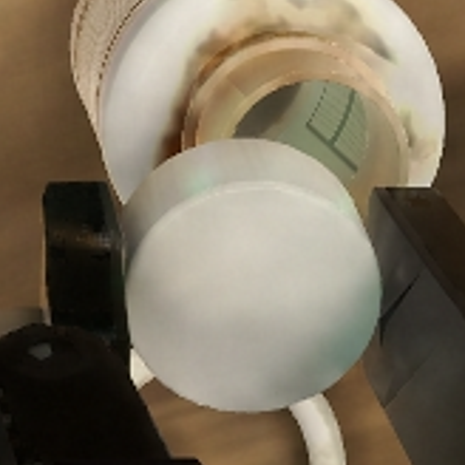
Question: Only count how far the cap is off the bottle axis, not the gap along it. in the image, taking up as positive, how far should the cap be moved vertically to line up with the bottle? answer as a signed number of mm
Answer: +8.9 mm

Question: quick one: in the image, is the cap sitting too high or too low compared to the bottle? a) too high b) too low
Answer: b

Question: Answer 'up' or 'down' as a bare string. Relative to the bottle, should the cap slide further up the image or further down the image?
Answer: up

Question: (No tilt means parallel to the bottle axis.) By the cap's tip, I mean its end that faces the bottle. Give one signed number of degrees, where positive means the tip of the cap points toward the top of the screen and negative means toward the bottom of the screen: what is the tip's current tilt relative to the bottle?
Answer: 10

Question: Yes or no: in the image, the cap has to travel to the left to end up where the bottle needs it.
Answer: No

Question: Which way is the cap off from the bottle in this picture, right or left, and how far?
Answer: Left, 8.7 mm
